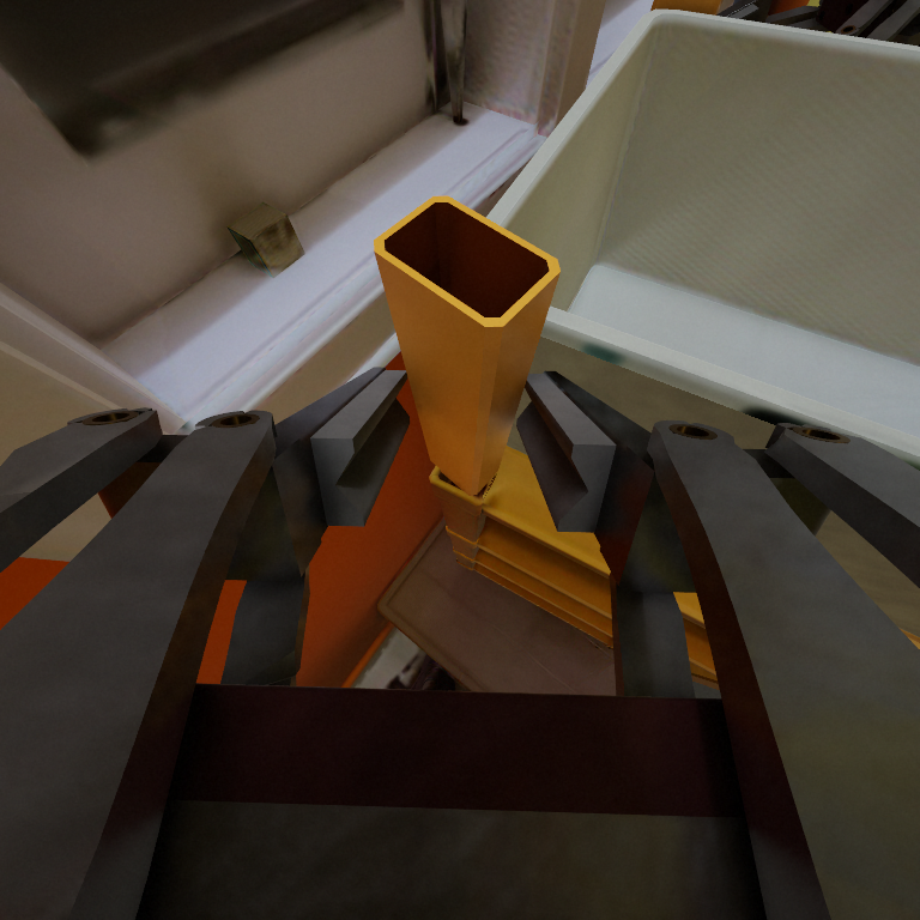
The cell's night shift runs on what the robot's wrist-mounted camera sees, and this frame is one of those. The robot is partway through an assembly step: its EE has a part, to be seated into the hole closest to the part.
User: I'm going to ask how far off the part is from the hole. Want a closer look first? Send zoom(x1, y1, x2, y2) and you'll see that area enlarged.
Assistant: zoom(400, 370, 580, 550)
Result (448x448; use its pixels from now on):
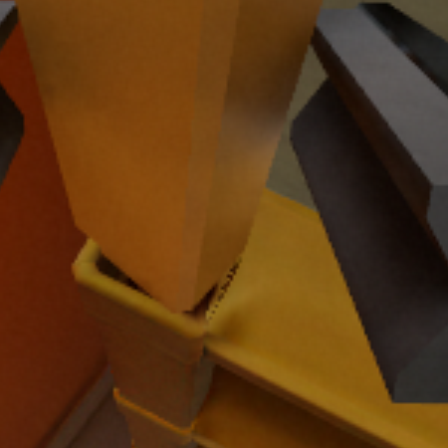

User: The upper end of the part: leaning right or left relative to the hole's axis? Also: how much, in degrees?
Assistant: Right, 1°

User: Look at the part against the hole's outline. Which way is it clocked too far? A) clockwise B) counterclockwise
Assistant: A

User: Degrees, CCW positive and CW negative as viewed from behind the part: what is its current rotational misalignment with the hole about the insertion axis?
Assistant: -13°

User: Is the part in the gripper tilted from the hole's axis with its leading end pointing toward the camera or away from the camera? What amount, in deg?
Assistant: Away, 2°

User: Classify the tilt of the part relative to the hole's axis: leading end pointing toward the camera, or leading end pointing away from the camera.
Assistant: Away
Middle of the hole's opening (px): [156, 263]
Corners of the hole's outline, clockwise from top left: [125, 210], [222, 258], [190, 318], [91, 268]
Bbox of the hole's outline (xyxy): [91, 210, 222, 318]
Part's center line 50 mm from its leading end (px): [159, 175]
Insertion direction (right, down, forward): [0.02, 0.39, 0.92]
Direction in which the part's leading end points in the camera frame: [0.01, 0.35, 0.94]
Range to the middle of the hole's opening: 20.2 cm
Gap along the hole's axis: 4 mm
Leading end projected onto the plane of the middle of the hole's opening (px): [158, 264]
